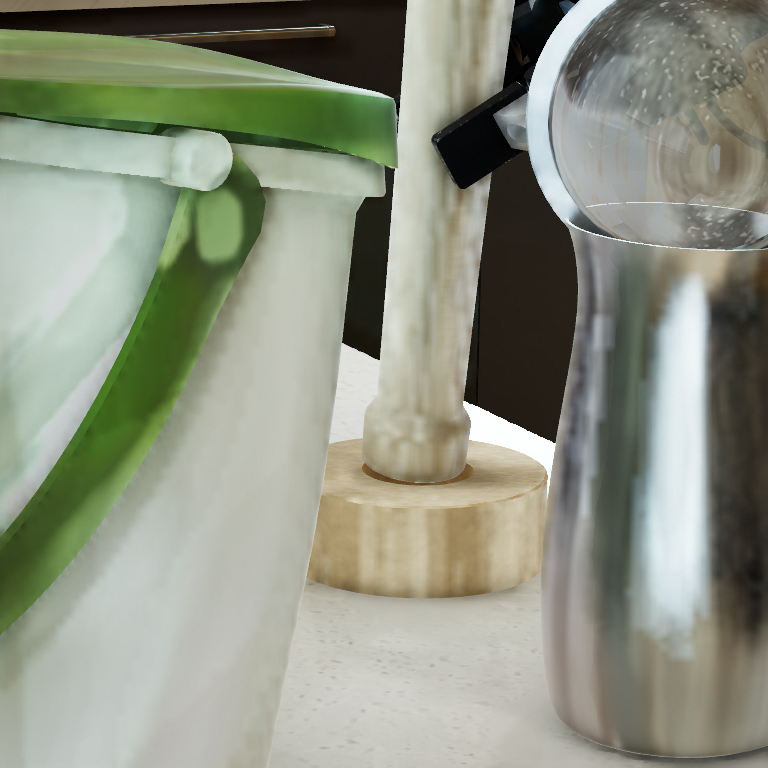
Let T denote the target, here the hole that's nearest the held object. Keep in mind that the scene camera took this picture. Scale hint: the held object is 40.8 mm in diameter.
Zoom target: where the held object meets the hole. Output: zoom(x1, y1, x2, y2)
zoom(180, 120, 630, 570)
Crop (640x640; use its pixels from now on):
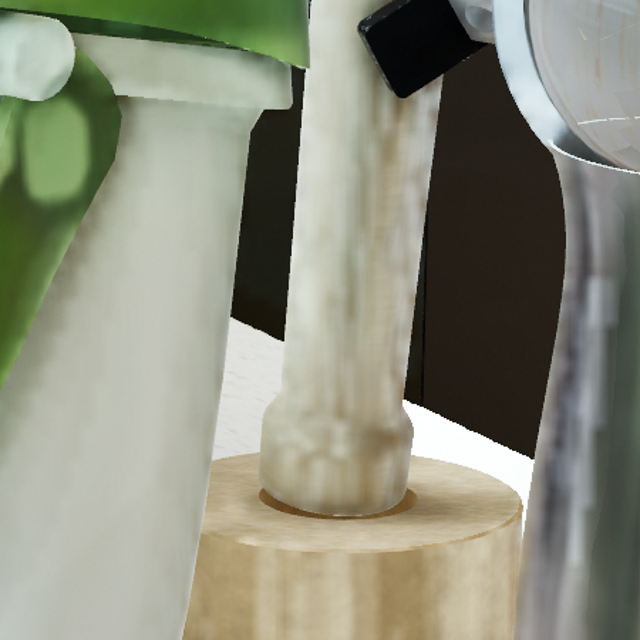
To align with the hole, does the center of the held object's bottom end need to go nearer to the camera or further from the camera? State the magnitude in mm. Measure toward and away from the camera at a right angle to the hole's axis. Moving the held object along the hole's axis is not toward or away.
further, 1.1 mm
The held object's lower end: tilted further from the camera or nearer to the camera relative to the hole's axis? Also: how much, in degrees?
further, 7 degrees
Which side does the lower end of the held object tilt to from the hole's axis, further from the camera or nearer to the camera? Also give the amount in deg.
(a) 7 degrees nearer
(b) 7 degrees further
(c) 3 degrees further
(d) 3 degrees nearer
b
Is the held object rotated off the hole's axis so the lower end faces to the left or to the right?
left
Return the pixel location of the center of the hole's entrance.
(338, 496)
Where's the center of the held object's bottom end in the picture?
(331, 487)
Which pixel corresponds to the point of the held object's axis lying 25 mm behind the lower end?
(340, 399)
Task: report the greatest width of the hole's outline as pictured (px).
159 px
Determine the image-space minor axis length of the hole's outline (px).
45 px
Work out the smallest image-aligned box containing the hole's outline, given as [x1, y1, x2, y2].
[258, 474, 417, 520]
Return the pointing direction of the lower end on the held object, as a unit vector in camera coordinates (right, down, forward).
[-0.09, 0.93, 0.37]
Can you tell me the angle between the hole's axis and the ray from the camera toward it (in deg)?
74 degrees
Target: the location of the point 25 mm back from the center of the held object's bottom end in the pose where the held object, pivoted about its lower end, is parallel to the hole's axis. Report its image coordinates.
(333, 395)
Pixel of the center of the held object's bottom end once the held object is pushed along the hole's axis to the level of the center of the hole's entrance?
(331, 497)
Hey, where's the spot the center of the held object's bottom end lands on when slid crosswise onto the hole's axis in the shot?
(338, 486)
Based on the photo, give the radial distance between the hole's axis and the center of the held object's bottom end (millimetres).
2.1 mm
